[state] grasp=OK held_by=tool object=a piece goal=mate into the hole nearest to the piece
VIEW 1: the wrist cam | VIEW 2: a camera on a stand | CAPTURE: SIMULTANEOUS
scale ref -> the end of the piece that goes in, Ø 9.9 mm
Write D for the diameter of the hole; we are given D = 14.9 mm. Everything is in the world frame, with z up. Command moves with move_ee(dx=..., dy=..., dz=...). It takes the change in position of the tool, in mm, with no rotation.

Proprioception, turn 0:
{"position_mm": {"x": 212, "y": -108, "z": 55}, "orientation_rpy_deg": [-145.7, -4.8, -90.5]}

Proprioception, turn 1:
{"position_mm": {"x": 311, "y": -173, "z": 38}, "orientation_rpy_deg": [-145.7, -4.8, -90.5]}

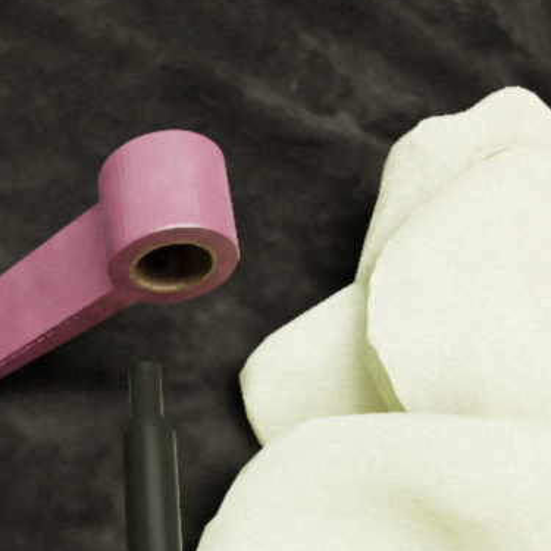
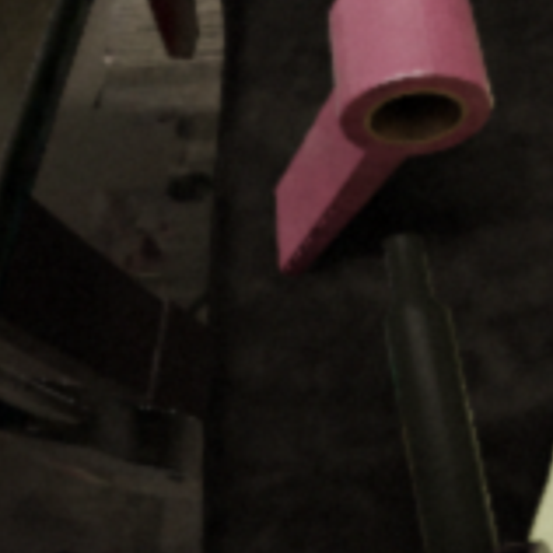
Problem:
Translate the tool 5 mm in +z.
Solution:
move_ee(dx=0, dy=0, dz=5)
